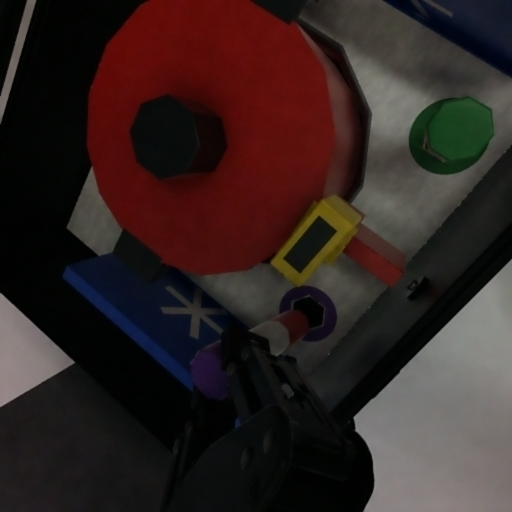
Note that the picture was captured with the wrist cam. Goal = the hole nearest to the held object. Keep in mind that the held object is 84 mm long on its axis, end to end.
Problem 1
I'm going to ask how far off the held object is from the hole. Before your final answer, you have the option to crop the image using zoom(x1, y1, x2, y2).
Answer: zoom(250, 270, 350, 370)
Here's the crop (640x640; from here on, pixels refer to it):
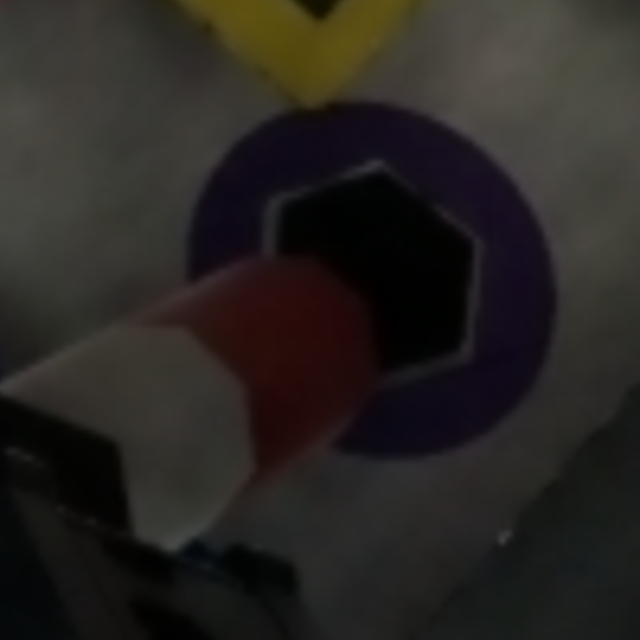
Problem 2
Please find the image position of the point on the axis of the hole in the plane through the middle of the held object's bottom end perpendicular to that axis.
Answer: [360, 291]
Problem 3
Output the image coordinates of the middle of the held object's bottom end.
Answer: [335, 321]
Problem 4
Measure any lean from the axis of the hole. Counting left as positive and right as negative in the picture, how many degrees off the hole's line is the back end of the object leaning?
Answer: 10°
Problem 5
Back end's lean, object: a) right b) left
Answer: b
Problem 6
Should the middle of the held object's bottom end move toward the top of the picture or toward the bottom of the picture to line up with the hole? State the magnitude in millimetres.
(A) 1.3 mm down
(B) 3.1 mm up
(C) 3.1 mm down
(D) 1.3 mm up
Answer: B
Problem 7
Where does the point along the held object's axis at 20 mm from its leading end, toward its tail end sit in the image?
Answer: [230, 383]
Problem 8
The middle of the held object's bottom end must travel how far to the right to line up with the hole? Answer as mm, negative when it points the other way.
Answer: 2.1
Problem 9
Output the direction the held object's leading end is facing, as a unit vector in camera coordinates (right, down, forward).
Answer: [0.52, -0.11, 0.85]
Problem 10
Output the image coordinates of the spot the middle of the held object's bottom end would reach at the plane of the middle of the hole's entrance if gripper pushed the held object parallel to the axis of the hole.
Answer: [341, 312]
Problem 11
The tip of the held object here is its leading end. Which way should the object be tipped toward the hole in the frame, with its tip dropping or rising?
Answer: rising
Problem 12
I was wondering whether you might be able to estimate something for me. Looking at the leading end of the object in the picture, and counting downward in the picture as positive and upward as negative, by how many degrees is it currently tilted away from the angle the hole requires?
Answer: +5°
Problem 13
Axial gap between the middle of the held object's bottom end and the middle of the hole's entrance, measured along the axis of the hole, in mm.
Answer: 2.1 mm
